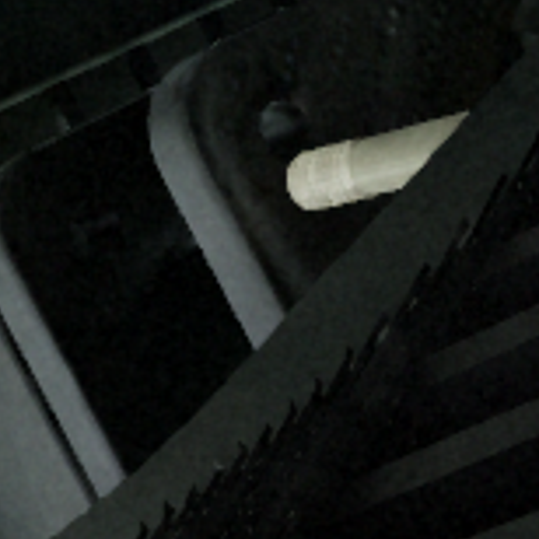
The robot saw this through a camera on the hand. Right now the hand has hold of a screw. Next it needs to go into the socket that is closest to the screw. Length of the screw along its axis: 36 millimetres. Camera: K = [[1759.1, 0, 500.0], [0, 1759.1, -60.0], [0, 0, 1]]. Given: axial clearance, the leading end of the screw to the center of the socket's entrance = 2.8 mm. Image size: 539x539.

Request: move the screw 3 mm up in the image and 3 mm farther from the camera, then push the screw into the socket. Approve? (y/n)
No. Tilt the screw's rear end 6° up in the image and 13° farther from the camera, pivoting on its leading end. Then make that move, and guide it straight in.
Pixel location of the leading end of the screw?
(307, 181)
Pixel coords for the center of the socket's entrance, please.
(287, 134)
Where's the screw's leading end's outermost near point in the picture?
(284, 192)
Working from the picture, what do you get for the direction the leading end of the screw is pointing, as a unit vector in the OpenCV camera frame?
[-0.61, 0.23, 0.75]
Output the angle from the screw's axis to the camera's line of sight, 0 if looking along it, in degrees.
33°
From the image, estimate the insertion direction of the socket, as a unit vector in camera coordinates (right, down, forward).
[-0.71, 0.40, 0.58]
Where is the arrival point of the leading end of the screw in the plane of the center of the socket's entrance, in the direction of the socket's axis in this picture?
(278, 196)
